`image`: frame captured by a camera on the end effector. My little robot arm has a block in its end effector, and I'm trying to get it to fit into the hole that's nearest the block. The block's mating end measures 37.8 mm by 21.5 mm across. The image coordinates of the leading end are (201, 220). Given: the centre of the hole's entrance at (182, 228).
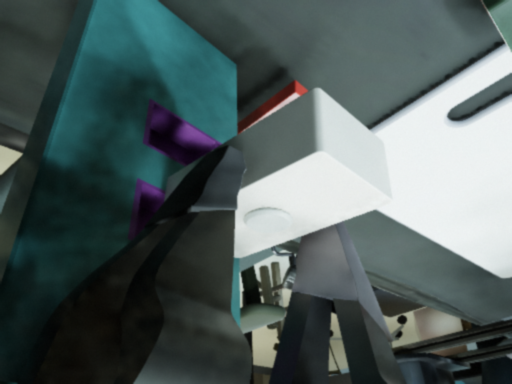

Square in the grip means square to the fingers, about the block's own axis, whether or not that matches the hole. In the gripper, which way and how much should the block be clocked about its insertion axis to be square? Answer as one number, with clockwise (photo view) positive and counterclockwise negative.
6.8°
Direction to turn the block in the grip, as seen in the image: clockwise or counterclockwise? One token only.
clockwise
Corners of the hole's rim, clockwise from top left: (142, 183), (220, 220), (220, 269), (134, 237)
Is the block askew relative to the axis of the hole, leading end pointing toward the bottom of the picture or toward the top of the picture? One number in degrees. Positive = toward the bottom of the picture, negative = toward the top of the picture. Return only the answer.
-3.3
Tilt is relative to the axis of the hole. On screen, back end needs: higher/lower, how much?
Higher, 3.3°
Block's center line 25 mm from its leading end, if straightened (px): (247, 194)
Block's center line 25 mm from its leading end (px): (246, 199)
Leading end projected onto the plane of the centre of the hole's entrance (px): (197, 222)
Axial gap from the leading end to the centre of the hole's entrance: 0.0028 m
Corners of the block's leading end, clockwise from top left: (165, 178), (237, 211), (235, 259), (157, 230)
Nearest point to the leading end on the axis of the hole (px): (187, 225)
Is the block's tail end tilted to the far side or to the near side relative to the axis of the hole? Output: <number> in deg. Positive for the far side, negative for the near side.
-5.2
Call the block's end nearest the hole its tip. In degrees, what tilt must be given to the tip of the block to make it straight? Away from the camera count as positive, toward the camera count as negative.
-5.2°
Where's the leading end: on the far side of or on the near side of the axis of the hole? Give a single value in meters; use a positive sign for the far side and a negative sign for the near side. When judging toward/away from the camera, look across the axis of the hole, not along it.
+0.0084
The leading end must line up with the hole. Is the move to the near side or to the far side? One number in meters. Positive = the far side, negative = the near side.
-0.0084
